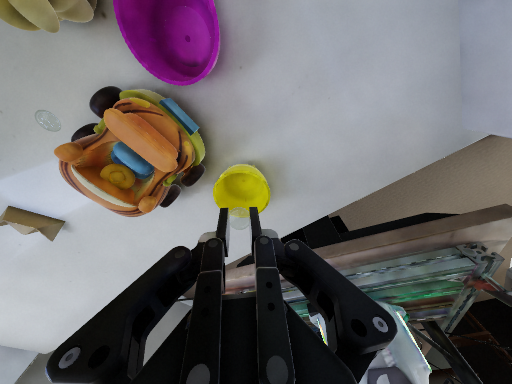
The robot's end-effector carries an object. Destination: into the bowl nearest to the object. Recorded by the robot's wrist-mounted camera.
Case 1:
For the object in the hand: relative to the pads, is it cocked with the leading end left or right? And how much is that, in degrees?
Unclear from this view: probably between 7° left and 22° right. A closer look or another angle would help.
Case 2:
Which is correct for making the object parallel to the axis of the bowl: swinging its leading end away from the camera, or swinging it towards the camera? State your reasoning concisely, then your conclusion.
If it were straight, the object would be seen about 43° from end-on
It's seen about 18° from end-on
Its tail end leans 43 - 18 = 25° towards the camera, so its leading end points away from the camera
Answer: Towards
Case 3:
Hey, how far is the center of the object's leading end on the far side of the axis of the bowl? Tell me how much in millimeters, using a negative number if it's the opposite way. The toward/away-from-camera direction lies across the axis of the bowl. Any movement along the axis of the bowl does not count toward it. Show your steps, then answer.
Leading end at [239, 217], bowl at [241, 196]
Gap along the axis ≈ 23.0 mm
Pushed straight in, it lands at [241, 202]
Its miss has a component of 5.8 px away from the camera
Scale that way ≈ 0.77 px/mm
Offset = 5.8 / 0.77 = 7.5 mm
Answer: 7.5
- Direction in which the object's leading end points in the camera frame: [-0.09, -0.16, 0.98]
